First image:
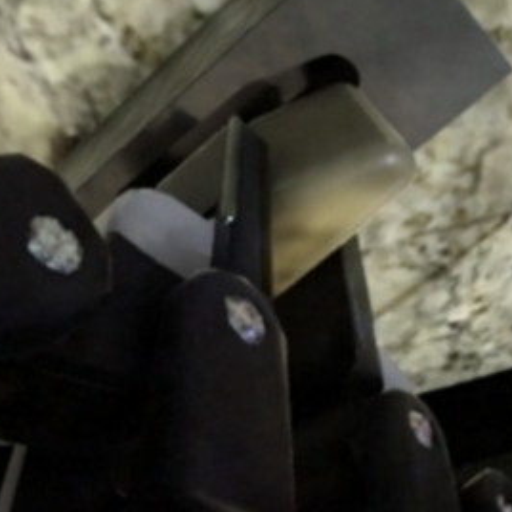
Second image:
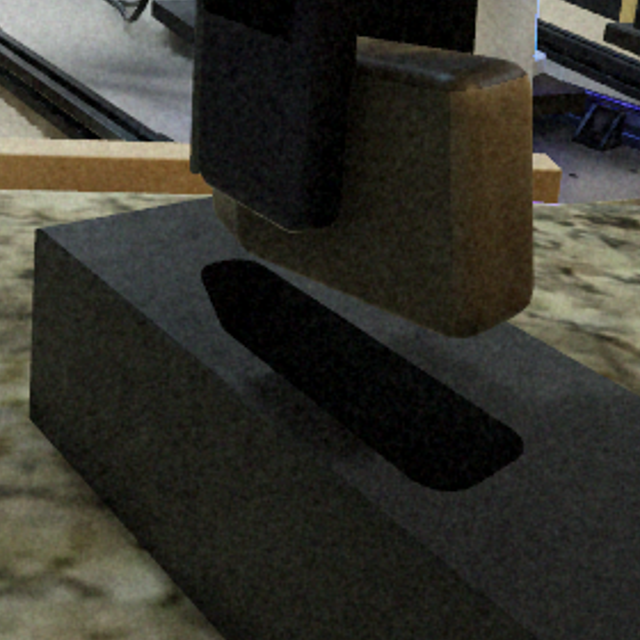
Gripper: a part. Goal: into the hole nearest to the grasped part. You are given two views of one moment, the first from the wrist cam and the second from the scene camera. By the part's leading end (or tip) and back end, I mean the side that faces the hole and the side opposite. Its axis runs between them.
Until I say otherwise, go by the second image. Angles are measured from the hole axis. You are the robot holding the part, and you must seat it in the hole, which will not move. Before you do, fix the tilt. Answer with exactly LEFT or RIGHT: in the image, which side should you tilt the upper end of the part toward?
RIGHT
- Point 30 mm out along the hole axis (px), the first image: x=225, y=250
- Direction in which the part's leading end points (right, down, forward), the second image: [0.03, 0.99, 0.12]
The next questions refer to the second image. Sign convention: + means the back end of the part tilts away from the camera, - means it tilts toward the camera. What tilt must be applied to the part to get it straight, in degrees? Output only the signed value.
-5.6
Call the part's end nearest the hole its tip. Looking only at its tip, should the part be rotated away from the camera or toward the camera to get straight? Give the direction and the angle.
Away from the camera, 5.6°
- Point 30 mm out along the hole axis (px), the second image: x=347, y=117
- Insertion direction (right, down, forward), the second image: [-0.07, 0.97, 0.22]
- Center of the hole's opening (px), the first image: x=229, y=146
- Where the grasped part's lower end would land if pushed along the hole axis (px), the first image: x=232, y=148
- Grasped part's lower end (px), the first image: x=231, y=181
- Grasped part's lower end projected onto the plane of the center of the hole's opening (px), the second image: x=330, y=353
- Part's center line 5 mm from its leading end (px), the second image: x=337, y=228
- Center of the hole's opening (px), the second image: x=325, y=355
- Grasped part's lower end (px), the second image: x=338, y=269
